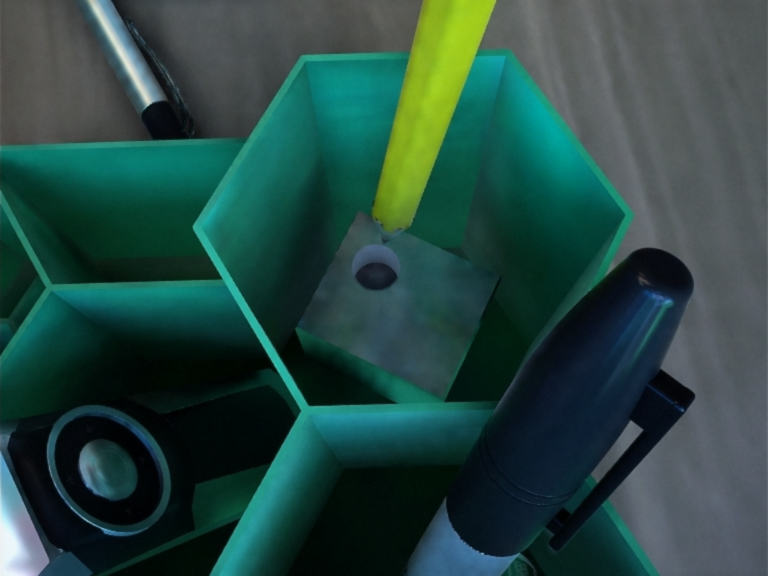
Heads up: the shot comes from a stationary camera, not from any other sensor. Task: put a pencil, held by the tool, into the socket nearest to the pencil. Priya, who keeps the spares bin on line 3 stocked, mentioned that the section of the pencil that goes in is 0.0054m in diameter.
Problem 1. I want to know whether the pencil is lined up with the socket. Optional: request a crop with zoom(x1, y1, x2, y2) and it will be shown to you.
zoom(310, 200, 450, 340)
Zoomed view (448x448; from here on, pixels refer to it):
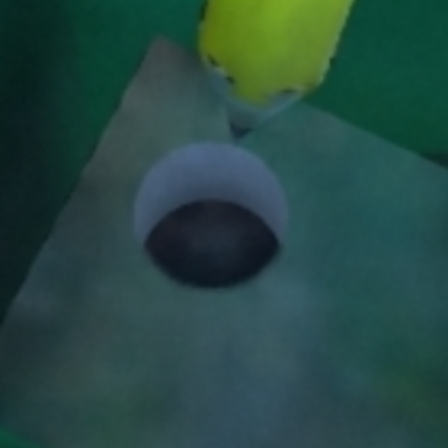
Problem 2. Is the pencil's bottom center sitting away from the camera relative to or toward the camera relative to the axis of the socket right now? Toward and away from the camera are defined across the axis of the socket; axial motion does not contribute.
Away
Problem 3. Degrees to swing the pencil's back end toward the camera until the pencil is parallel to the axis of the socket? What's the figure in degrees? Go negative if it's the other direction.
-1
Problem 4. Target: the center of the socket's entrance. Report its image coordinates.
(210, 214)
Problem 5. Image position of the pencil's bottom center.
(237, 135)
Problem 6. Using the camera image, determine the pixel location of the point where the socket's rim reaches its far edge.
(210, 141)
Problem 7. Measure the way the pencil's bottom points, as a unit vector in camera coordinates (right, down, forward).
[-0.10, 0.27, 0.96]
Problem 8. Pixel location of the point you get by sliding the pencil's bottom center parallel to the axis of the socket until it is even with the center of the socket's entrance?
(236, 202)
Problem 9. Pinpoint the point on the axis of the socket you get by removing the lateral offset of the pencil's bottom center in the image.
(209, 148)
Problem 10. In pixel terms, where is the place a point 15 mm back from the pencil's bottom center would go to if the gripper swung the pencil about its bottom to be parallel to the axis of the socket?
(238, 40)
